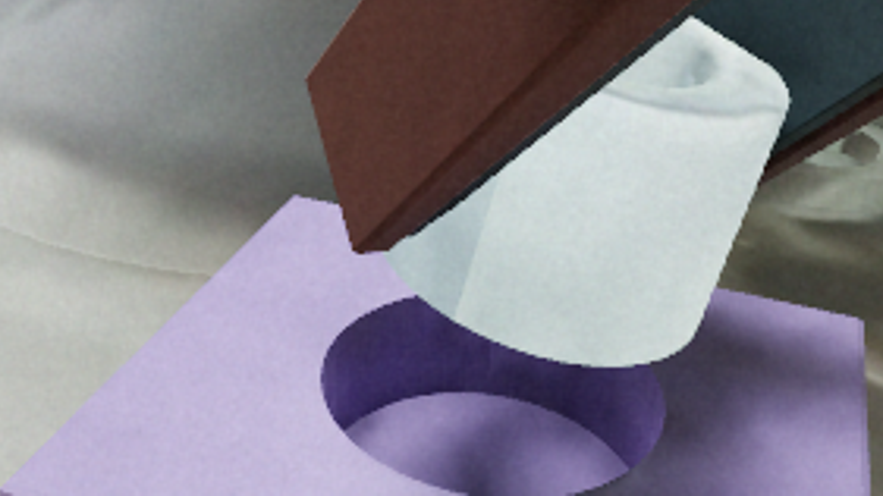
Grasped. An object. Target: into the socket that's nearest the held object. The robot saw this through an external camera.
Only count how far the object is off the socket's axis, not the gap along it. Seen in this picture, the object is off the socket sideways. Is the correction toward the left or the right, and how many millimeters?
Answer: Toward the left, 4 mm
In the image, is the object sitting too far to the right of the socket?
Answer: Yes
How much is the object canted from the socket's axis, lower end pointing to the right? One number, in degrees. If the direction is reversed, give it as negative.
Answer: -11
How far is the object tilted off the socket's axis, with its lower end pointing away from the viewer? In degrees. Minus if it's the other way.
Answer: 1
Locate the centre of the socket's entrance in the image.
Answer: (491, 380)
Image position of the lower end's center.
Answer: (536, 255)
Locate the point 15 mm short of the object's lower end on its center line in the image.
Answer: (575, 140)
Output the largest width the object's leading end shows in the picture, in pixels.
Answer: 342 px
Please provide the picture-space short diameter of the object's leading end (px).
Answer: 168 px
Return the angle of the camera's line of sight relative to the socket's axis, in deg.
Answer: 55°
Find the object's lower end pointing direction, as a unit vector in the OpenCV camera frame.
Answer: [-0.24, 0.90, 0.37]
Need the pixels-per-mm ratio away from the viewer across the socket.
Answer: 5.0
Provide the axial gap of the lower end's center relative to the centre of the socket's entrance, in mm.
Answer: 18 mm
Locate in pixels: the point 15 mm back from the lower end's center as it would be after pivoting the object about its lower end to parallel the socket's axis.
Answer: (549, 134)
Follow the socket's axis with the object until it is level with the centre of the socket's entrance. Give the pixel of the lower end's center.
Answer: (522, 387)
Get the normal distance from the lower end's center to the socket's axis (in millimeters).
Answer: 4 mm
